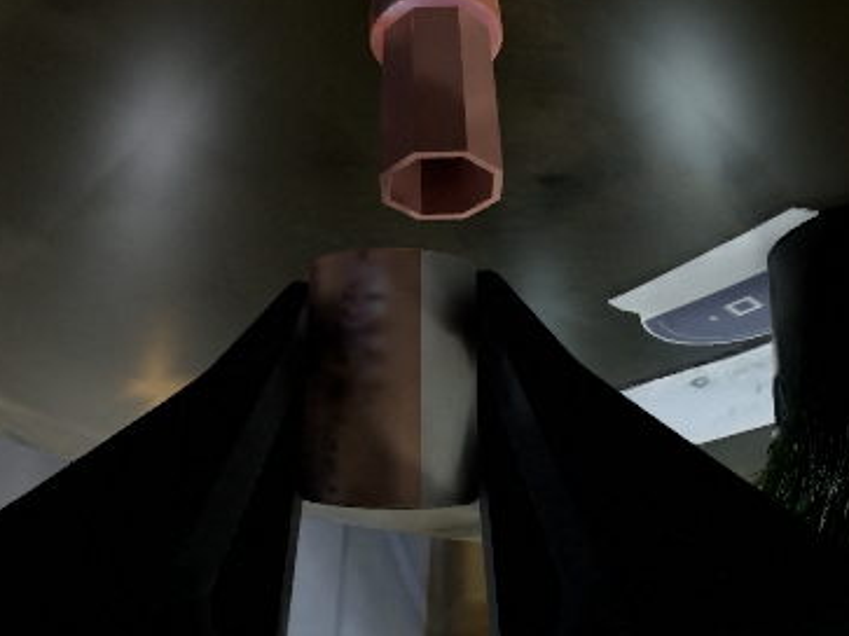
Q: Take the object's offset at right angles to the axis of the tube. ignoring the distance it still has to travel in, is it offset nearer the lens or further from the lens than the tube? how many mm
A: further from the lens, 2.9 mm
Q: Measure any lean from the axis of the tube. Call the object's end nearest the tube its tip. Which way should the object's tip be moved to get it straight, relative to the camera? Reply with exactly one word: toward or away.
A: away
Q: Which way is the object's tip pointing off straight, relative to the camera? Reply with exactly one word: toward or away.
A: toward
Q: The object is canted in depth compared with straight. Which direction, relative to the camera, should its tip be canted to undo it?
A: Away from the camera
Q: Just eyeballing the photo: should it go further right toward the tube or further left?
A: It should go further right.
